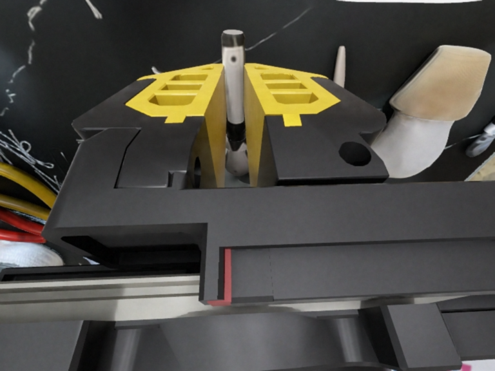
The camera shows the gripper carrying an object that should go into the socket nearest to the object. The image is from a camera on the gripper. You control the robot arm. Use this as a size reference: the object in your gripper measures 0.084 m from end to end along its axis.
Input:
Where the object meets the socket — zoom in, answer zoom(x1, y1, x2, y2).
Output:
zoom(200, 90, 320, 210)
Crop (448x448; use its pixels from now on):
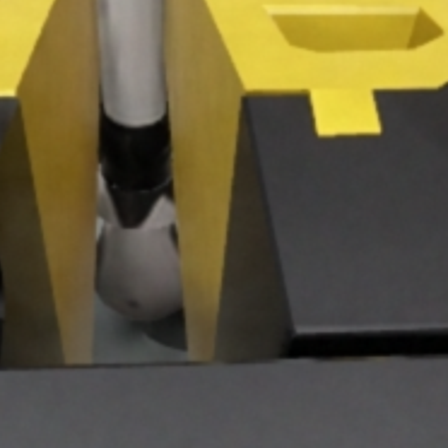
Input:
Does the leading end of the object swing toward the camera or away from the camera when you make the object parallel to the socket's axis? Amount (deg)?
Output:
Toward, 1.0°
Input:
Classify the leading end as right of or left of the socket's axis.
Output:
Left
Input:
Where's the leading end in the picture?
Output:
(143, 313)
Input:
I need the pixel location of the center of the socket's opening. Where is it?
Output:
(194, 330)
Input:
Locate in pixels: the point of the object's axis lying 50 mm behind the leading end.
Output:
(137, 77)
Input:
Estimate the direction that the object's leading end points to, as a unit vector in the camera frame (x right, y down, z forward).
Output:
[-0.02, 0.56, 0.83]
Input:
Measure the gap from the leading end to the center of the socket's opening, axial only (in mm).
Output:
2.5 mm
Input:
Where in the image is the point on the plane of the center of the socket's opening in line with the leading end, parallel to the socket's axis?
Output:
(143, 321)
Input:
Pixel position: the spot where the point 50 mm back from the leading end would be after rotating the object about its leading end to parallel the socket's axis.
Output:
(140, 73)
